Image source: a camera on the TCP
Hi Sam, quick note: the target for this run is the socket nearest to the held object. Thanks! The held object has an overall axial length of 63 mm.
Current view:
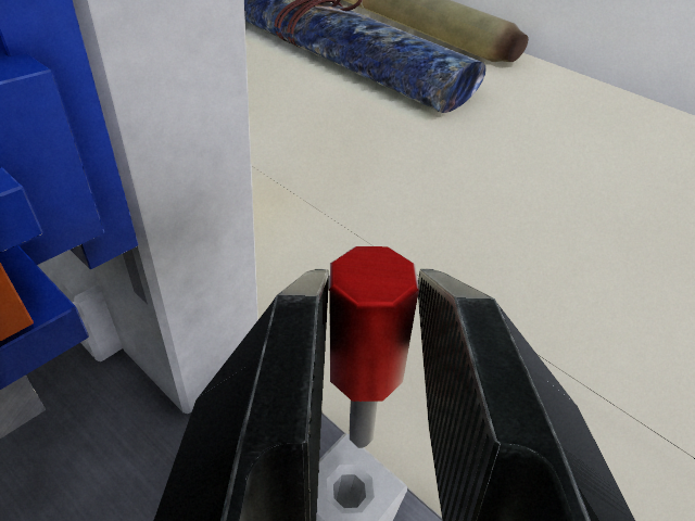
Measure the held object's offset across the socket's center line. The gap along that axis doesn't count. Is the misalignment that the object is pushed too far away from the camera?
Yes
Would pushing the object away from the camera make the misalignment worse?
Yes
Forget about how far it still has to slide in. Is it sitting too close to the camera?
No
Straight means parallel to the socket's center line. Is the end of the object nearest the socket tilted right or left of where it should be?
right
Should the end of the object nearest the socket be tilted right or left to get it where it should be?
left
